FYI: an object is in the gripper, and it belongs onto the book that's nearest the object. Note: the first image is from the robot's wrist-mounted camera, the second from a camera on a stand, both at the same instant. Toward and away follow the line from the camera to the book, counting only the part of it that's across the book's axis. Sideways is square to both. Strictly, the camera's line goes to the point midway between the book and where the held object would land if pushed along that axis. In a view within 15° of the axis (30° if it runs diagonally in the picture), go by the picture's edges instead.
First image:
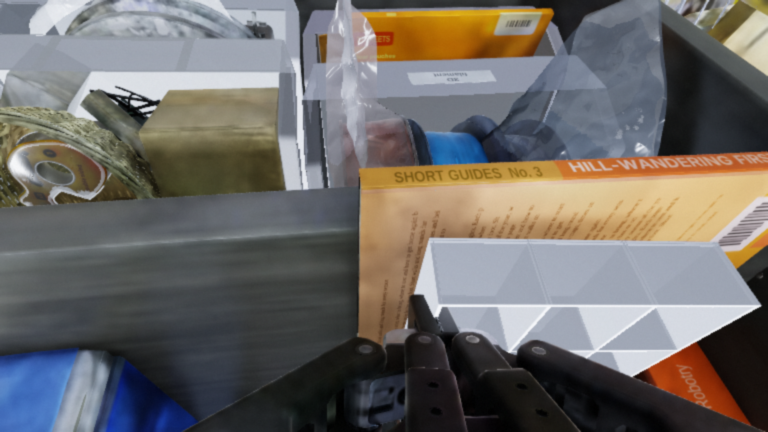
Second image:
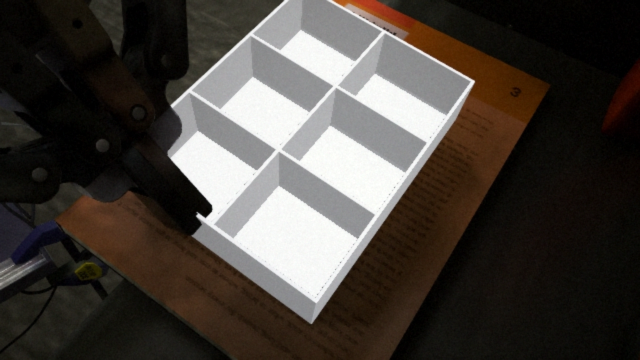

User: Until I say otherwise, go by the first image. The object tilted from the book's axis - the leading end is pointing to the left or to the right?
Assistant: right

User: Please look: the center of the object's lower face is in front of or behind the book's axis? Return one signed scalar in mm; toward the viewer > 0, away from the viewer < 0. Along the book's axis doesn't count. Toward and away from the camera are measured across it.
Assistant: 15.8

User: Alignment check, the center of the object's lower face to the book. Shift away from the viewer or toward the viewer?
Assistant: away

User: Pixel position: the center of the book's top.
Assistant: [565, 277]

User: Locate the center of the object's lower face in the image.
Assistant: [534, 293]

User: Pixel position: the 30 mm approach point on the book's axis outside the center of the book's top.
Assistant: [593, 332]

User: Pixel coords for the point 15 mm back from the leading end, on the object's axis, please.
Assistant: [543, 322]

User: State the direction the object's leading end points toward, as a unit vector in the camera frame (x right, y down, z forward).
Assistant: [-0.03, -0.78, 0.62]

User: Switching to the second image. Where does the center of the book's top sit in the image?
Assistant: [338, 141]

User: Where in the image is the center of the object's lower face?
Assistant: [304, 154]

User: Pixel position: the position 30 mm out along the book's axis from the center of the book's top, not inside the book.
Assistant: [346, 97]

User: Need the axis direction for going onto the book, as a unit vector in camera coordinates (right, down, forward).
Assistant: [-0.09, 0.57, 0.82]

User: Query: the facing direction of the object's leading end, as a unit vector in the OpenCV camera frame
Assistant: [-0.08, 0.47, 0.88]

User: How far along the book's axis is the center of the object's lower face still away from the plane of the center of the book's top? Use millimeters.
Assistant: 9.8 mm

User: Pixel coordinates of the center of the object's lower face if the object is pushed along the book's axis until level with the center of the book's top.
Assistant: [303, 167]

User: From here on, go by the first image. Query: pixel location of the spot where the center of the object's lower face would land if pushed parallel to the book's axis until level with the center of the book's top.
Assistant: [527, 275]
